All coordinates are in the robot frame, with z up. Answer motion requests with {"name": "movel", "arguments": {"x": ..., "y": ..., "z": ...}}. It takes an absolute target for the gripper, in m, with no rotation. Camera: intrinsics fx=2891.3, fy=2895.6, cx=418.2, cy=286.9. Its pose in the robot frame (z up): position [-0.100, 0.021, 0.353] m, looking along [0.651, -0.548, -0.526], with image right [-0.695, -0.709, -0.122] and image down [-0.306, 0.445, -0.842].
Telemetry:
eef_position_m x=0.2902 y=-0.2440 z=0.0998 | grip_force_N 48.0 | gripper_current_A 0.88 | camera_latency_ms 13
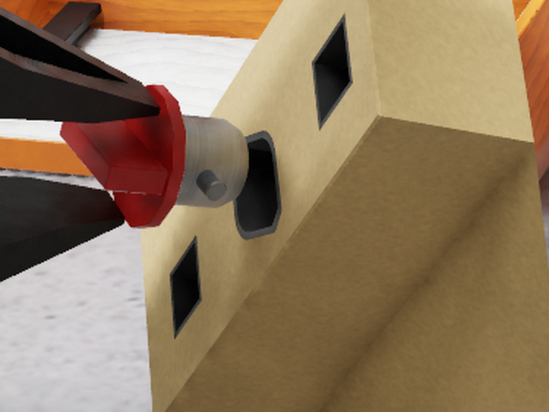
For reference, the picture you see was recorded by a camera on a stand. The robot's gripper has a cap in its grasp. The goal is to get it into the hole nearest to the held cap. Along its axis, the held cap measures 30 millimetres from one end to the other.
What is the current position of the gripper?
x=0.2902 y=-0.2440 z=0.0998
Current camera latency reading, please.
13 ms
